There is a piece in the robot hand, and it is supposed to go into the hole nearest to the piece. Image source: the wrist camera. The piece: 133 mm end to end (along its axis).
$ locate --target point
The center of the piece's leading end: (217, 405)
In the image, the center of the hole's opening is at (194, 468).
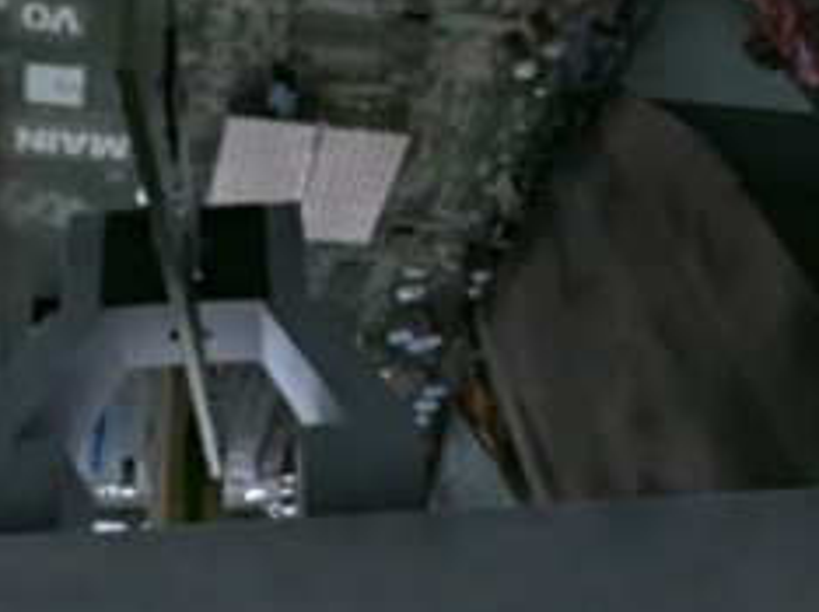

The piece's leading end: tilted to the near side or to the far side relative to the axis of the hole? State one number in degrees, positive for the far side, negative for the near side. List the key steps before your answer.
Leading end at (217, 405)
50 mm back along its center line: (199, 311)
If it were straight, that would be at (260, 254)
The difference has a component of 61.6 px to the near side
At about 4.37 px/mm, that's 61.6 / 4.37 = 14.1 mm
Its rear end leans asin(14.1 / 50) = 16° that way, so its leading end points to the far side
=> 16
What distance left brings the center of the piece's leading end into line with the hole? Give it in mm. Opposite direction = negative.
1.0
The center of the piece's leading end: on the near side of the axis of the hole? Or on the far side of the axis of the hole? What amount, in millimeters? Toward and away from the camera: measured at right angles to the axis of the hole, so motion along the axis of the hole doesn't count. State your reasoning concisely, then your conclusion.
Leading end at (217, 405), hole at (194, 468)
Gap along the axis ≈ 33.3 mm
Pushed straight in, it lands at (196, 479)
Its miss has a component of 9.9 px to the near side
Scale that way ≈ 3.79 px/mm
Offset = 9.9 / 3.79 = 2.6 mm
=> Near side, 2.6 mm
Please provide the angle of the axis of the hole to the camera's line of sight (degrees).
29°
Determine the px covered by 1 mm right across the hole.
4.1
